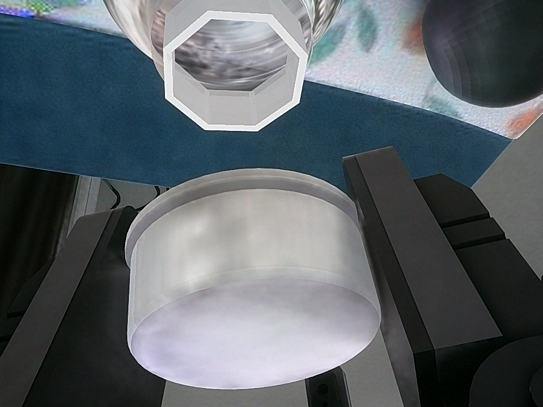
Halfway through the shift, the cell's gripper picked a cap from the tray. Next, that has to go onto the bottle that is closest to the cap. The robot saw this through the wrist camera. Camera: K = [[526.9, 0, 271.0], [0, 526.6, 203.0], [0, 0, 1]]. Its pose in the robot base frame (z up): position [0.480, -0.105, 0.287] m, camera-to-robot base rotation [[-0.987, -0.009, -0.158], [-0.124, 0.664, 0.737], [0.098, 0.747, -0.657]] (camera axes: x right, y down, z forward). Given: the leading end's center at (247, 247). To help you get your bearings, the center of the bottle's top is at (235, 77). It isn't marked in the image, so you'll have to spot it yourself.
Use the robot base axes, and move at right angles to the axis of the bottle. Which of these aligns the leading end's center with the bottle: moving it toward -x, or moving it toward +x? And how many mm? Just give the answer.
0 mm
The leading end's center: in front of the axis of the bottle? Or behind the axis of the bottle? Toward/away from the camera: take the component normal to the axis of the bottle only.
behind
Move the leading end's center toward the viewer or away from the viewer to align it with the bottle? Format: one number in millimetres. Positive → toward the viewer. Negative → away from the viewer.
3
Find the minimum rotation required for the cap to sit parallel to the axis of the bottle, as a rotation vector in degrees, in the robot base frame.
[2, 1, 0]
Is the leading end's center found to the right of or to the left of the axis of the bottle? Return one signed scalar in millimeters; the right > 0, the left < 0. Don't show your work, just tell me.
0
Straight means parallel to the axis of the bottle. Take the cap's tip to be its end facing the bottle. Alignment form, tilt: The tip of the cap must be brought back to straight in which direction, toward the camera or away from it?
The tip must be brought back 3° away from the camera.
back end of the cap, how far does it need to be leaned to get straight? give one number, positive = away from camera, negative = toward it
-3°
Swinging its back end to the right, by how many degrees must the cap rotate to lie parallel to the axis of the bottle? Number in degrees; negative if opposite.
-1
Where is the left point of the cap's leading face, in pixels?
(128, 259)
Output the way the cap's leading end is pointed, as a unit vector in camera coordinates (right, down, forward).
[-0.11, -0.77, 0.62]
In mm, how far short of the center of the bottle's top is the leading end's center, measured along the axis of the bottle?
34 mm
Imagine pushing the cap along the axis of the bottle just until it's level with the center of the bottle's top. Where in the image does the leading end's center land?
(233, 91)
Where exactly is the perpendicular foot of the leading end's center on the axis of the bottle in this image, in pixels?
(249, 233)
